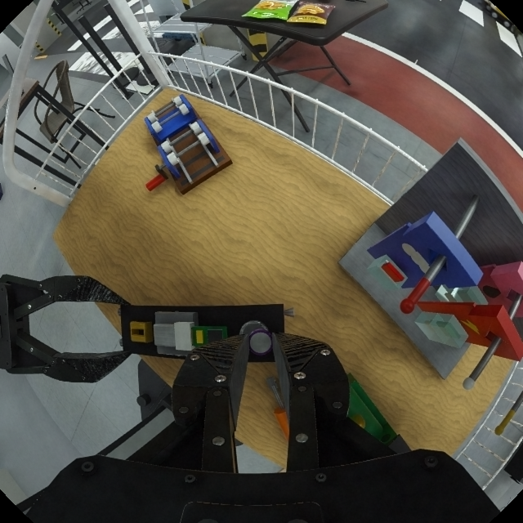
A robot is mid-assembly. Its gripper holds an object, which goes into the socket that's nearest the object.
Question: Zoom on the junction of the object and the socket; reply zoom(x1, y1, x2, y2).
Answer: zoom(210, 290, 310, 390)
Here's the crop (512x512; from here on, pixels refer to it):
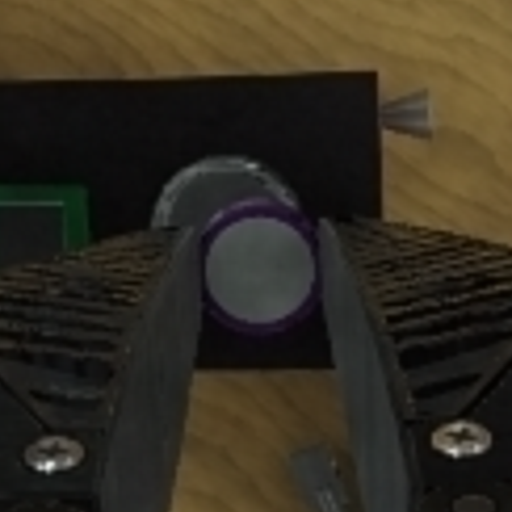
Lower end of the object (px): [260, 259]
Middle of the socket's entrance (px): [224, 233]
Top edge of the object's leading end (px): [260, 198]
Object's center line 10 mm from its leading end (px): [259, 270]
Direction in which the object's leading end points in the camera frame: [0.01, 0.19, 0.98]
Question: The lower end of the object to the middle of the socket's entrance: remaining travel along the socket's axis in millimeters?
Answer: Hard to tell from nearly end-on: probably 6 to 26 mm. A side view would help.
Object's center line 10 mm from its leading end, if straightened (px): [251, 273]
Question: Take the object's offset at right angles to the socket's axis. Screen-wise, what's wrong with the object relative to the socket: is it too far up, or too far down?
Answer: It's too far down on the screen.
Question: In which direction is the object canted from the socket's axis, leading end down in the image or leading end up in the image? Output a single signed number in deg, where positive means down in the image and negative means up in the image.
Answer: 3
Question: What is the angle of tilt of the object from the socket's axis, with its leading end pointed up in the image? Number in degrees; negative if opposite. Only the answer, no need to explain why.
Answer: -3
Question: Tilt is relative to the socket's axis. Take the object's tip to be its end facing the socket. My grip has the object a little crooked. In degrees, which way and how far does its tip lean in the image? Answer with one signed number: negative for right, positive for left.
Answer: 6°
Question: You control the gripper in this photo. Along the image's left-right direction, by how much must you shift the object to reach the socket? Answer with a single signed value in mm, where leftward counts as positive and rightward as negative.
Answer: +6.7 mm
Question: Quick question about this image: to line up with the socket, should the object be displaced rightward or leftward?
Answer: It should be displaced leftward.
